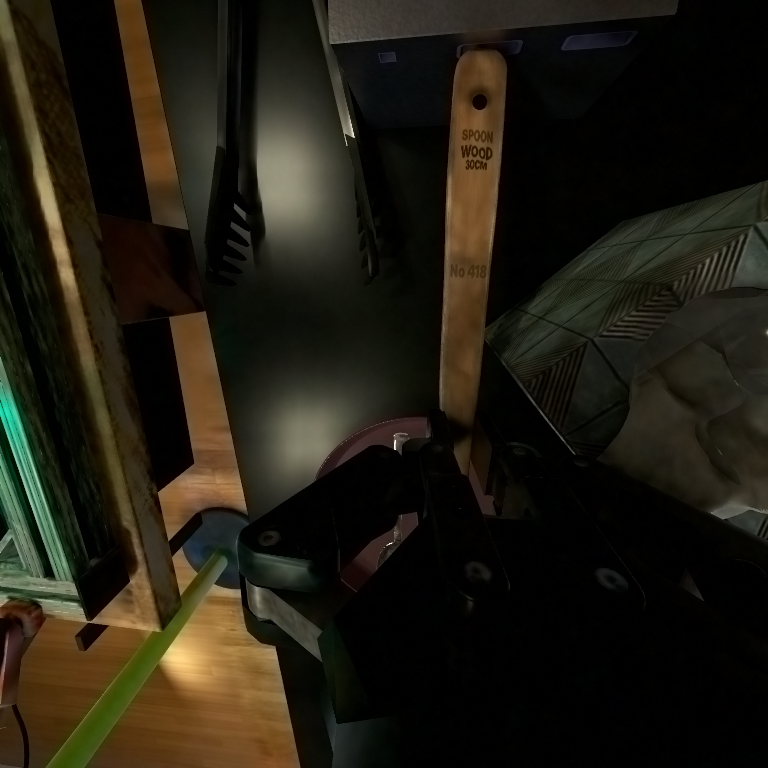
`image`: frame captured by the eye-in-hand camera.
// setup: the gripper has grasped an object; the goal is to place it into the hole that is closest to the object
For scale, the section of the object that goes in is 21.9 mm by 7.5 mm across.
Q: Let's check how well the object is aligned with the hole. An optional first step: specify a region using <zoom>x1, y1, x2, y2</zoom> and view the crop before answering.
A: <zoom>380, 10, 650, 280</zoom>
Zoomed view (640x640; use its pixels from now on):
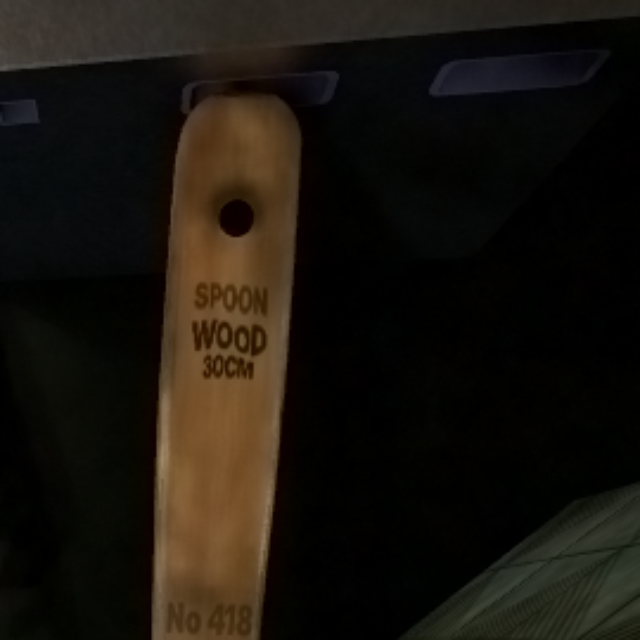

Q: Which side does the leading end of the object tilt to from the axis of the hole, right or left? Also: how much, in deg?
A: 0.2° left

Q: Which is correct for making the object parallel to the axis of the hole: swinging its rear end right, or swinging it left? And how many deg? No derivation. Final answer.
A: 0.2° left

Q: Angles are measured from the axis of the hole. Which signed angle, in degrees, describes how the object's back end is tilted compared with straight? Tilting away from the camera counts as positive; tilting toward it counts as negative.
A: -12.1°

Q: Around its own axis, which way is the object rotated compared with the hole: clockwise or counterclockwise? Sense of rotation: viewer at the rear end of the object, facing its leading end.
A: clockwise

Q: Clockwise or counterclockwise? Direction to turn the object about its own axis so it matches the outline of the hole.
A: counterclockwise
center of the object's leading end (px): [240, 103]
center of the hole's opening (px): [257, 93]
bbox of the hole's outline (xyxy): [189, 72, 331, 113]
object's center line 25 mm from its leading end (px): [230, 252]
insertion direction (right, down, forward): [0.00, -0.96, -0.29]
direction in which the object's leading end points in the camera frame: [0.05, -0.99, -0.09]
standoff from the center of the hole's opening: 1.1 mm
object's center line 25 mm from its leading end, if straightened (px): [229, 268]
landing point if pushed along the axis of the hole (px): [241, 95]
